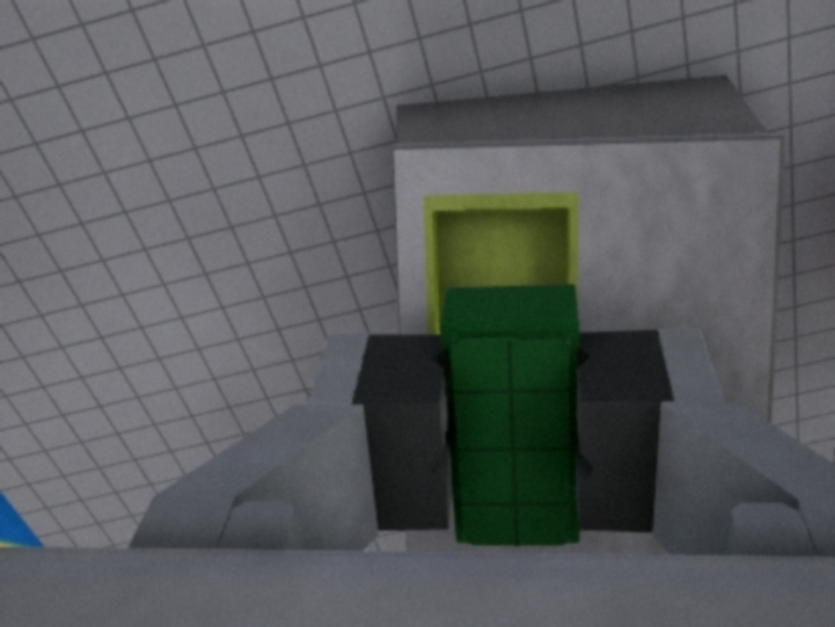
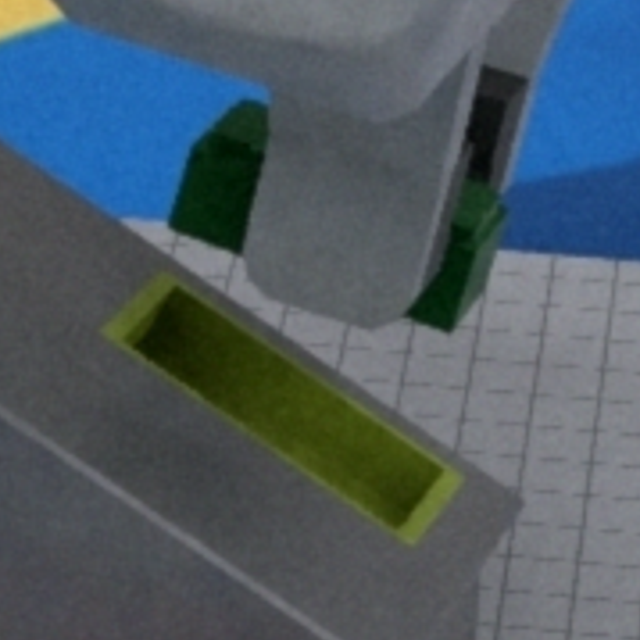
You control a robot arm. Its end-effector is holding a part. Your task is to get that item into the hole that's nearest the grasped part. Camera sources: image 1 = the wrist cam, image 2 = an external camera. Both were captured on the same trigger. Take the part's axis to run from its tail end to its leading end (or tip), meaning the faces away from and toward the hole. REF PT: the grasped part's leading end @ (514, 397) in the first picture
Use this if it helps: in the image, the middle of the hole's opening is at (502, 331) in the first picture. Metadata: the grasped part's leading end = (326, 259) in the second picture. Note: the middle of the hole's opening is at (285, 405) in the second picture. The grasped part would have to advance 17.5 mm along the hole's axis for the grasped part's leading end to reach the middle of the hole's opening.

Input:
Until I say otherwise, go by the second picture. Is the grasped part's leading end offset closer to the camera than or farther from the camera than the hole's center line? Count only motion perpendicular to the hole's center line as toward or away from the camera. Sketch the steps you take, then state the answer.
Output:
The second picture: leading end at (326, 259), hole at (285, 405)
The first picture: leading end at (514, 397), hole at (502, 331)
Let g be the gap along the axis, d the offset away from the second picture's camera, and s the offset to the right in the second picture
s ≈ -4.7 mm
In the second picture it looks 15.2 mm out along the axis: 0.9 g + 0.43 d = 15.2
In the first picture it looks 2.0 mm across the axis (right is positive): -0.99 d - 0.13 s = 2.0
Solving: g = 17.6 mm, d = -1.4 mm
Answer: closer
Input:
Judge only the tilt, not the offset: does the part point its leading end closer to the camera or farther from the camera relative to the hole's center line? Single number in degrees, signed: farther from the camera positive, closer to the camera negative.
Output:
-2
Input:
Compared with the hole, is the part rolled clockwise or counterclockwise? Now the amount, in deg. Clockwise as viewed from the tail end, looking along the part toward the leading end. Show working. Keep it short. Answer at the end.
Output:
Across its leading end, its midline runs from (186, 207) to (468, 312)
Matched to the hole, that would run from (187, 206) to (467, 313)
So it's rolled about 1° counterclockwise
Answer: 1 degree counterclockwise
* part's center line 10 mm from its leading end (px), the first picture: (513, 441)
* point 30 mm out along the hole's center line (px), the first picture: (498, 391)
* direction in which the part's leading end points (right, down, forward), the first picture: [0.10, -0.45, 0.89]
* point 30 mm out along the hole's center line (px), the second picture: (427, 186)
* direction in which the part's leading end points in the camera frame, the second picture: [-0.27, 0.87, 0.40]
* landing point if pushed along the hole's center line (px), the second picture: (244, 386)
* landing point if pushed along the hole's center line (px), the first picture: (514, 361)
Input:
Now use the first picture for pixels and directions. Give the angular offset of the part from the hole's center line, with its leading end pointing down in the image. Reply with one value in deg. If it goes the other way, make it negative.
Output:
-15
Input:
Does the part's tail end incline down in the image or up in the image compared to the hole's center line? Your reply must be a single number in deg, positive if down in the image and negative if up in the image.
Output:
+15
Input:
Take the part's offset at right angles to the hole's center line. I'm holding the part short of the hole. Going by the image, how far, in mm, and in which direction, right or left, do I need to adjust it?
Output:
1.8 mm, left
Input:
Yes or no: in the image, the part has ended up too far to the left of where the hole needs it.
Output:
No
